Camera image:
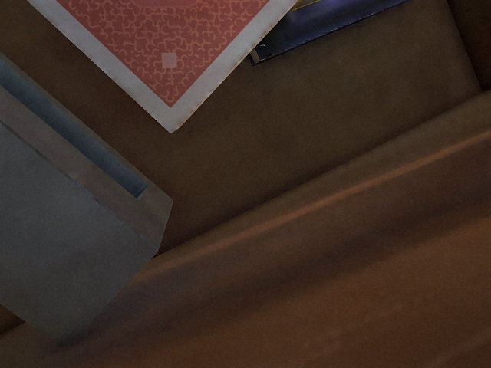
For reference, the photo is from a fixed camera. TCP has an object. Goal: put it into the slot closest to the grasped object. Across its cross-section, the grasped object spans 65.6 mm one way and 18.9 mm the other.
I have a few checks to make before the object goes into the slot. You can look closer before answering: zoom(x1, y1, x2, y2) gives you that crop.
zoom(0, 10, 280, 290)
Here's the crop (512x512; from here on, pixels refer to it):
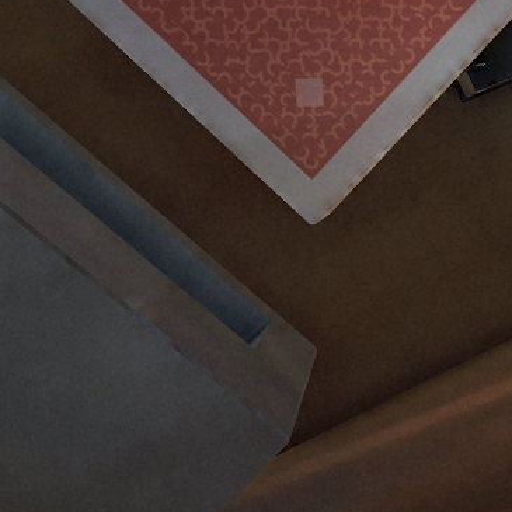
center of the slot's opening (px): (120, 213)
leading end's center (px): (178, 89)
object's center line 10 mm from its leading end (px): (215, 45)
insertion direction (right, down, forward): [-0.69, 0.71, 0.12]
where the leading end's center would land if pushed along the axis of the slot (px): (87, 194)
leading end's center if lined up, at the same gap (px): (208, 113)
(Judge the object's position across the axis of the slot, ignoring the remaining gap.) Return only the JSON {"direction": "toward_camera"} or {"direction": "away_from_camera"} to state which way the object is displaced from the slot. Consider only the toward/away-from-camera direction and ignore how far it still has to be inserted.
{"direction": "toward_camera"}
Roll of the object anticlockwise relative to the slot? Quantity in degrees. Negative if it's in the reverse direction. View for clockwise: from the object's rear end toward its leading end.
-3
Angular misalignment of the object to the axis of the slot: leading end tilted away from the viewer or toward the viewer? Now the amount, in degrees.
away, 2°
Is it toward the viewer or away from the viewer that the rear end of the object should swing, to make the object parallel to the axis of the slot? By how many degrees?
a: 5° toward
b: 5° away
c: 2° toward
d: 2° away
d
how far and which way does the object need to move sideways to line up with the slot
6.2 mm right
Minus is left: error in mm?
-6.2 mm
